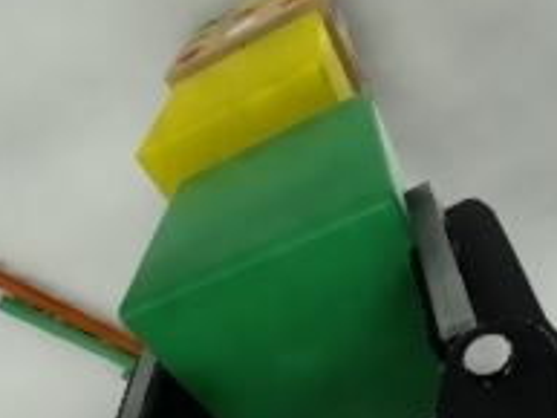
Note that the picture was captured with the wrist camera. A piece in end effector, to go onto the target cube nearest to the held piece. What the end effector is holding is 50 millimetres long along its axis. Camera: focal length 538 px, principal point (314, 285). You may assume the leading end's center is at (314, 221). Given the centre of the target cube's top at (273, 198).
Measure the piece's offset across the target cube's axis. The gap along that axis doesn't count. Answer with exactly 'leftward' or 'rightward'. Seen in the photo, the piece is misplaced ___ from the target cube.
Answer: rightward
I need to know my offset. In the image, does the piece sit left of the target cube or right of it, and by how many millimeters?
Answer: Right of it, 10.5 mm
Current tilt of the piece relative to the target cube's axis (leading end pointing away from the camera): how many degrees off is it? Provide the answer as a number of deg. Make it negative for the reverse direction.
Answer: 3
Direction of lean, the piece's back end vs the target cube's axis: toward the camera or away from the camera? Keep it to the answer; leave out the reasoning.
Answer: toward
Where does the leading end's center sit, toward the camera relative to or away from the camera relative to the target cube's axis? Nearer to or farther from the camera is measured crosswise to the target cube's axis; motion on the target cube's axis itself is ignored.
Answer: away
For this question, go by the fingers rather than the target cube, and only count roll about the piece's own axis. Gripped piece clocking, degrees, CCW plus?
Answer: -5°
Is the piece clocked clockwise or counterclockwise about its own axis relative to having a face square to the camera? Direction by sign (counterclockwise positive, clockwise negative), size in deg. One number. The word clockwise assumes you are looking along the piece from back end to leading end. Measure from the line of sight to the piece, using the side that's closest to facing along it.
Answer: 27
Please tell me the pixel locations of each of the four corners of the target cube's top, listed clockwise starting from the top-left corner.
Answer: (130, 156), (319, 61), (400, 236), (239, 299)
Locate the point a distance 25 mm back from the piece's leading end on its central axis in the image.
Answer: (314, 279)
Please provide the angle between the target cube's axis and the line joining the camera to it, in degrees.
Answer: 30
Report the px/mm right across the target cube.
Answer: 4.0
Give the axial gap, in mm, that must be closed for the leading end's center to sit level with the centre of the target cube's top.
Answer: 4.8 mm
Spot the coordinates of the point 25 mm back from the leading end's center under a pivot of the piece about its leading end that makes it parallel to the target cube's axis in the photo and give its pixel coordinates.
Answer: (315, 284)
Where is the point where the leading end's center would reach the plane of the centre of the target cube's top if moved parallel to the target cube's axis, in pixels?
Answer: (314, 211)
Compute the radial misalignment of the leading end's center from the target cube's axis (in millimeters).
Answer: 11.0
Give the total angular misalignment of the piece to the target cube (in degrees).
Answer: 3
